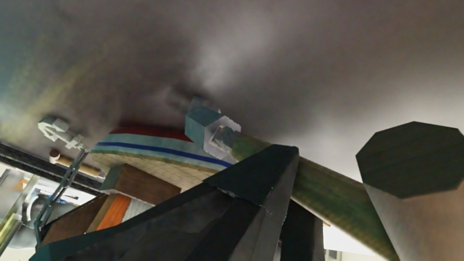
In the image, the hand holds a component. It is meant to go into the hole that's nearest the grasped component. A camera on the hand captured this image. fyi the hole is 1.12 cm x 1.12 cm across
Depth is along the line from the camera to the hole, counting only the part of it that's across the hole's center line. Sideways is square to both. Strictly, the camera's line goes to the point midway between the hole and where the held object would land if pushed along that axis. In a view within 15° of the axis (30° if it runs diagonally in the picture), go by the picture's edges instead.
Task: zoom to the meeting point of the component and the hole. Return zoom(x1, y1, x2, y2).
zoom(160, 90, 260, 190)
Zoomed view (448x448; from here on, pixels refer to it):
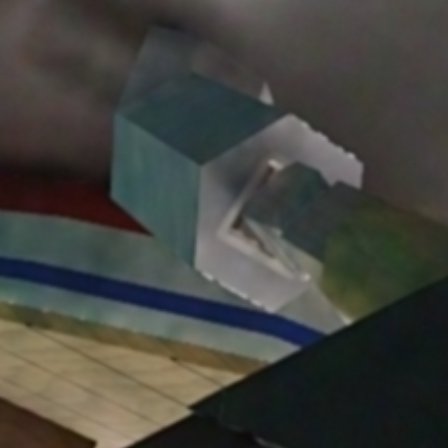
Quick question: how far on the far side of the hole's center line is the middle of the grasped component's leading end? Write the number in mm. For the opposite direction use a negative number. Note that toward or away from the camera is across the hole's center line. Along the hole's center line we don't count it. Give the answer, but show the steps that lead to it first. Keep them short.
Leading end at (277, 207), hole at (280, 214)
Gap along the axis ≈ 2.9 mm
Pushed straight in, it lands at (269, 202)
Its miss has a component of 16.7 px nearer to the camera
Scale that way ≈ 6.69 px/mm
Offset = 16.7 / 6.69 = 2.5 mm
Answer: -2.5
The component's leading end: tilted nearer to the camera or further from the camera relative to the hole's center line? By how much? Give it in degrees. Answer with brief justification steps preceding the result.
Leading end at (277, 207)
30 mm back along its center line: (397, 273)
If it were straight, that would be at (391, 277)
The difference has a component of 3.5 px further from the camera
At about 7.76 px/mm, that's 3.5 / 7.76 = 0.5 mm
Its tail end leans asin(0.5 / 30) = 1° that way, so its leading end points nearer to the camera
Answer: nearer, 1°
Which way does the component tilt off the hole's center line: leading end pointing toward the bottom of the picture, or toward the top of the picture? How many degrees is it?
down, 1°
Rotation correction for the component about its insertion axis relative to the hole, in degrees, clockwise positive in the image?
-18
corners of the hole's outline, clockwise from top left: (271, 158), (333, 198), (290, 269), (226, 232)
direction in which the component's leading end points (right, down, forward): [-0.46, -0.21, 0.86]
